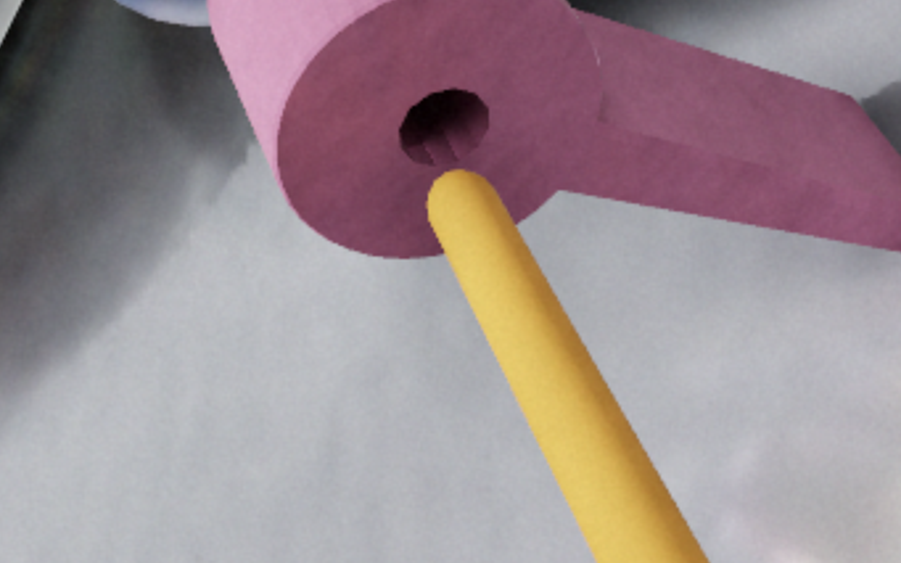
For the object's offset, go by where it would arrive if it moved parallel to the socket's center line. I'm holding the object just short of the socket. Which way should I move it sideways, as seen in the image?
Right.
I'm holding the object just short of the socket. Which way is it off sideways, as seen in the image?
Left.
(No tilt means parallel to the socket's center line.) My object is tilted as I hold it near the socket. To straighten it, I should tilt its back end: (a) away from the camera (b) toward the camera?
a
